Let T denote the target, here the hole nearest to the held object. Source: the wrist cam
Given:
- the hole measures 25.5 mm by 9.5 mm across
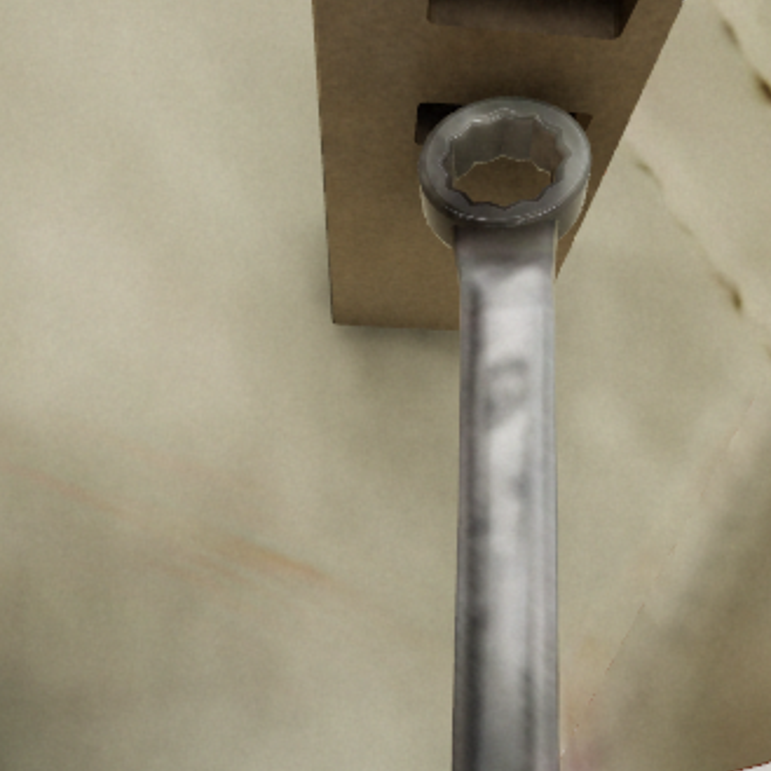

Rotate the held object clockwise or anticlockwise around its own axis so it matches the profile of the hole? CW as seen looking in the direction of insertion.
clockwise
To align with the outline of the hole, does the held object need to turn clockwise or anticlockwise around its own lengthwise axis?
clockwise
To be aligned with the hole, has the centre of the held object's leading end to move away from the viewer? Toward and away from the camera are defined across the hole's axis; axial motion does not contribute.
yes
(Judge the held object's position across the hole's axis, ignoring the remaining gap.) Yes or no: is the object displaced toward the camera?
Yes
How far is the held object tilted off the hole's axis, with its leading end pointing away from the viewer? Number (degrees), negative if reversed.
8
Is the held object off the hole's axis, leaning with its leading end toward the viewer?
no
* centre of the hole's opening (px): (501, 129)
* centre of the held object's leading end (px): (502, 116)
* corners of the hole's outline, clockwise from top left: (418, 100), (593, 113), (576, 156), (413, 144)
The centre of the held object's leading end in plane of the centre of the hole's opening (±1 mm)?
yes
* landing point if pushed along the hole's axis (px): (502, 109)
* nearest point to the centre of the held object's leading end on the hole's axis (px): (501, 136)
